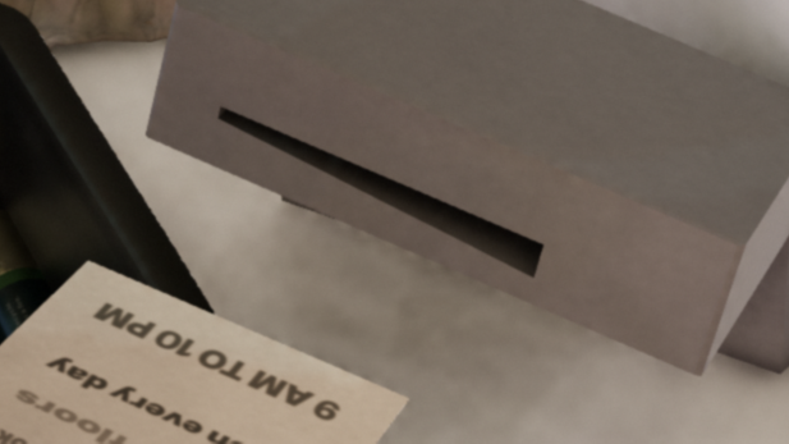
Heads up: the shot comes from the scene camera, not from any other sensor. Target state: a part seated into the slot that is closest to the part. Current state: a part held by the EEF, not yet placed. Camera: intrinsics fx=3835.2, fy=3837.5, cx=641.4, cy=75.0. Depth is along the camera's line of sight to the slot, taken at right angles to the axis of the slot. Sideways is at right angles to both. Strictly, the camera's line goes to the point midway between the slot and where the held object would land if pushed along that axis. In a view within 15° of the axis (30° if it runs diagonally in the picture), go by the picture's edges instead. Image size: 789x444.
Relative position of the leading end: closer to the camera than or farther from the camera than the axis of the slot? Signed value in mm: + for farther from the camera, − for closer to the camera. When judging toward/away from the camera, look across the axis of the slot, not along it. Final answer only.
-5

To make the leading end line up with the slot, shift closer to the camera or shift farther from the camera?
Farther

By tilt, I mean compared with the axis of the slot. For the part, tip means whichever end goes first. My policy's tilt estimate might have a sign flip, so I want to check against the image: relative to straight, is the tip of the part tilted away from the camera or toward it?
The tip is tilted away from the camera.

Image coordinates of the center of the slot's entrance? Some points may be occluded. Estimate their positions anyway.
(379, 180)

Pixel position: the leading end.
(247, 329)

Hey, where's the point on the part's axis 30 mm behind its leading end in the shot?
(163, 423)

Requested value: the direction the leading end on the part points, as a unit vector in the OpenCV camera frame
[0.30, -0.37, 0.88]

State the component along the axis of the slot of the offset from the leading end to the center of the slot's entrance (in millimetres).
55 mm

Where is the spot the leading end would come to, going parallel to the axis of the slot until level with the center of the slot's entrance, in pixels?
(391, 156)

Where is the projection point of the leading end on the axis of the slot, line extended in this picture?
(235, 355)

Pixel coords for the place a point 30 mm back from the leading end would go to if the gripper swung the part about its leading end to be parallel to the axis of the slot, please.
(158, 437)

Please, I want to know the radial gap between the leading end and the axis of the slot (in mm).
5 mm
